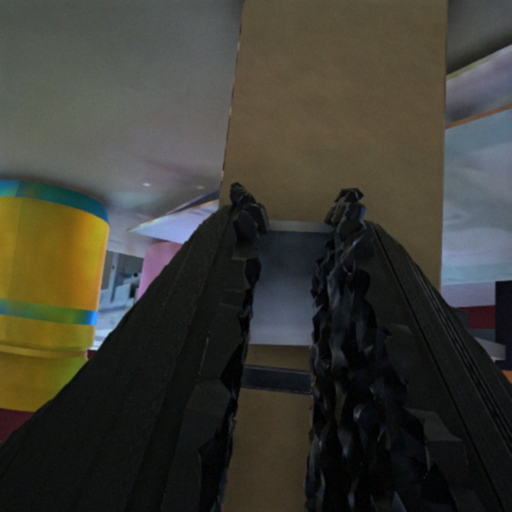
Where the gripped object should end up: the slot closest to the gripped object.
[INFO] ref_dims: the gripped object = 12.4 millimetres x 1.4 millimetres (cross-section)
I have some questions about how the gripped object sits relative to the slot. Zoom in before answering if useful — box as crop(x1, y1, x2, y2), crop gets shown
crop(130, 190, 430, 490)
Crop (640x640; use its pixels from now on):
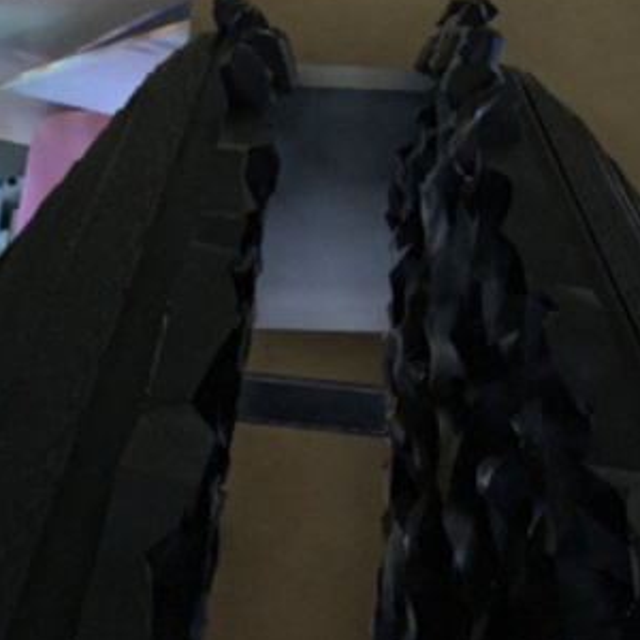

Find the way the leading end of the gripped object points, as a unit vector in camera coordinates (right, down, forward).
[-0.06, 0.53, 0.85]

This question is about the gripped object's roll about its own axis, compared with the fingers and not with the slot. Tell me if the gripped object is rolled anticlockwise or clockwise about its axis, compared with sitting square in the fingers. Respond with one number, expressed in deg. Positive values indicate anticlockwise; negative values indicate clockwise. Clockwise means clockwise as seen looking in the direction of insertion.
6

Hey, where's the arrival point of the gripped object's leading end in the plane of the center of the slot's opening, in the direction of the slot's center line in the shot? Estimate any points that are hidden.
(298, 335)

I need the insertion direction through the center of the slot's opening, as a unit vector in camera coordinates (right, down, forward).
[0.00, 0.23, 0.97]

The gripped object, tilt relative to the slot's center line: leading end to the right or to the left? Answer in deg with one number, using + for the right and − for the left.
-4

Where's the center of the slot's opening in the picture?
(313, 404)

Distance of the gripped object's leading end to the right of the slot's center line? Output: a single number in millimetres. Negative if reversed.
-1

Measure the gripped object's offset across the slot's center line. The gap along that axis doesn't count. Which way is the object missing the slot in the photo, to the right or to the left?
It's missing it to the left.

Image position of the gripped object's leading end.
(303, 321)

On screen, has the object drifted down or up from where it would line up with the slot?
Up

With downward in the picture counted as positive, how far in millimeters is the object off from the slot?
-6 mm

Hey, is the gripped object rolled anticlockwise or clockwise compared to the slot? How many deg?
Anticlockwise, 5°

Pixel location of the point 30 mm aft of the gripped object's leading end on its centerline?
(354, 89)

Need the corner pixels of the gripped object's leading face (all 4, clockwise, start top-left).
(219, 310), (387, 314), (388, 333), (218, 329)

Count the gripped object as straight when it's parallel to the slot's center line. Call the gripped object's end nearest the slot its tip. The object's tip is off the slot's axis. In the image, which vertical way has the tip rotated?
Down

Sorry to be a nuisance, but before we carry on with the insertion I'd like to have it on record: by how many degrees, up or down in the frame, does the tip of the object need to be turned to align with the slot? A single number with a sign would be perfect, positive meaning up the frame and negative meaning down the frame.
+19°
